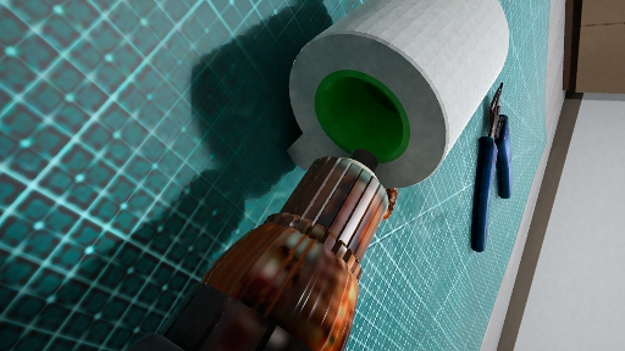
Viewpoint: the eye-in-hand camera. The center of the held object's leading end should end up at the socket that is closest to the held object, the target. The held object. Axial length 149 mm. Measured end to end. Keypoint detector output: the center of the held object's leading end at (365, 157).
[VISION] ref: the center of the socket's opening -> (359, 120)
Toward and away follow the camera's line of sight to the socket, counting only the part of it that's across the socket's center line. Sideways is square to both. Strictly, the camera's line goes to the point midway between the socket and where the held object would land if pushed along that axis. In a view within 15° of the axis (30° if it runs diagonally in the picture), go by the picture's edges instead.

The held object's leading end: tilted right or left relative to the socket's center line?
left
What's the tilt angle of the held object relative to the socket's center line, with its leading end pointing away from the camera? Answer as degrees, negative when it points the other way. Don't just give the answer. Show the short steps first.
Leading end at (365, 157)
30 mm back along its center line: (300, 266)
If it were straight, that would be at (287, 250)
The difference has a component of 5.0 px away from the camera
At about 2.02 px/mm, that's 5.0 / 2.02 = 2.5 mm
Its tail end leans asin(2.5 / 30) = 5° that way, so its leading end points towards the camera
Answer: -5
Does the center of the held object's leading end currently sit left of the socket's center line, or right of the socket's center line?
right
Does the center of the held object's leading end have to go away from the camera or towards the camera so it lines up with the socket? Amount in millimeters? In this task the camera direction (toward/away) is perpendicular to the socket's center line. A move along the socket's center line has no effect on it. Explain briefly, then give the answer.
Leading end at (365, 157), socket at (359, 120)
Gap along the axis ≈ 1.2 mm
Pushed straight in, it lands at (368, 154)
Its miss has a component of 19.6 px away from the camera
Scale that way ≈ 3.02 px/mm
Offset = 19.6 / 3.02 = 6.5 mm
Answer: towards, 6.5 mm
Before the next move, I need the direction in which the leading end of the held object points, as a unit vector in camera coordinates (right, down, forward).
[0.49, -0.73, 0.48]
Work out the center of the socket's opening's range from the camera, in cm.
8.4 cm
